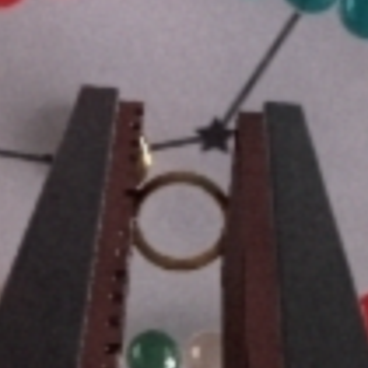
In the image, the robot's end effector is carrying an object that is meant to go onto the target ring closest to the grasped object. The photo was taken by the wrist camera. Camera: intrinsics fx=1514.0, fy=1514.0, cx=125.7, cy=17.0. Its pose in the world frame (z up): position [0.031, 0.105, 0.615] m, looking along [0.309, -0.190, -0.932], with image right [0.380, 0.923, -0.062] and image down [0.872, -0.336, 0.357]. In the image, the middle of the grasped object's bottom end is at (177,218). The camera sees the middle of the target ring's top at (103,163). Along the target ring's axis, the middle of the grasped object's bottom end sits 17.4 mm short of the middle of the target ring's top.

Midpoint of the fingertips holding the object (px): (183,193)
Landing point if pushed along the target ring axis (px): (181,153)
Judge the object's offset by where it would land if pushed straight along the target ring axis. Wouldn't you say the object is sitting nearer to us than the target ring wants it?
Yes
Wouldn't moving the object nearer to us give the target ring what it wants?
No
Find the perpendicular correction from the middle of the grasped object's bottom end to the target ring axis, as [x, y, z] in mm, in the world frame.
[-2.3, -10.1, 0.0]
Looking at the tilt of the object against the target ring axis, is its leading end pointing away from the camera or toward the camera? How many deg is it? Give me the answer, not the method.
Away, 3°
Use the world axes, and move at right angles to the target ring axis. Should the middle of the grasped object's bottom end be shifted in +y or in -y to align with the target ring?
-y
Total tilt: 3°
